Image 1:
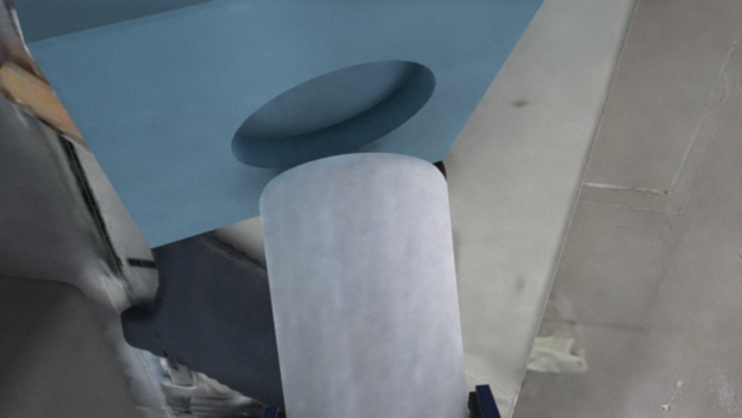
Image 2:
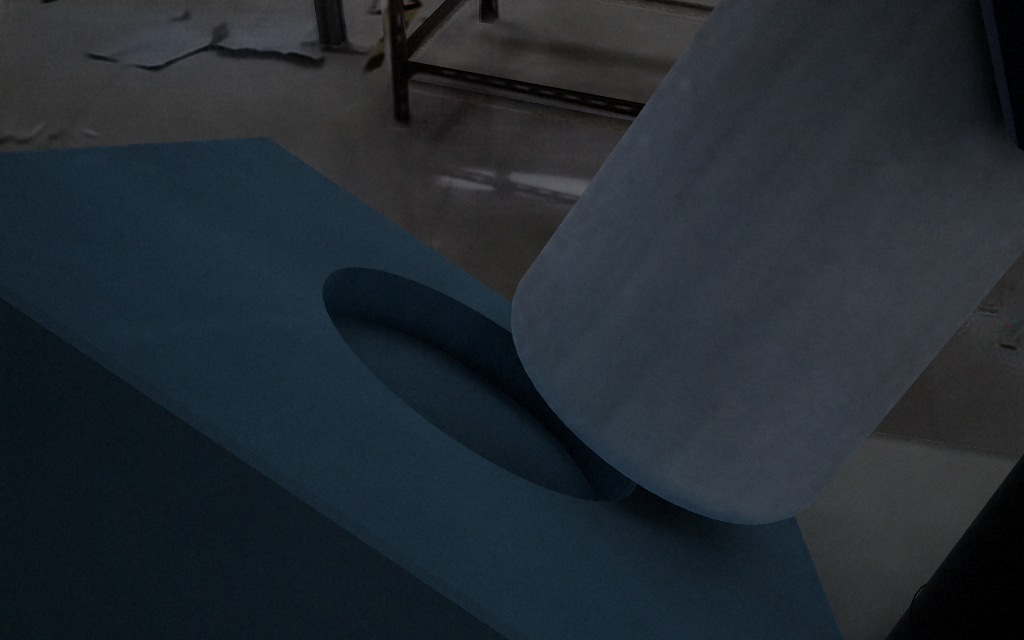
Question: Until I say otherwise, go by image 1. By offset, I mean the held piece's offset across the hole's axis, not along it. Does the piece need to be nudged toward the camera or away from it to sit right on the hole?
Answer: Toward it
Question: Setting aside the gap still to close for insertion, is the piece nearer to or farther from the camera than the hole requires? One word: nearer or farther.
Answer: farther
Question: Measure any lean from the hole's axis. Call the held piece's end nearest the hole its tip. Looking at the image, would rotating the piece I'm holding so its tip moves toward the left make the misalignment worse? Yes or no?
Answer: No
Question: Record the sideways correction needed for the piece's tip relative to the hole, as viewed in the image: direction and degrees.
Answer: Left, 13°
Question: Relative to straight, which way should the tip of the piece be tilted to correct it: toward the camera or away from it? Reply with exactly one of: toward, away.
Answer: toward
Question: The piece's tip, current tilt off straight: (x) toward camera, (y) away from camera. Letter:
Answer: y
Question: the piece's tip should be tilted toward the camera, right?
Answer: yes
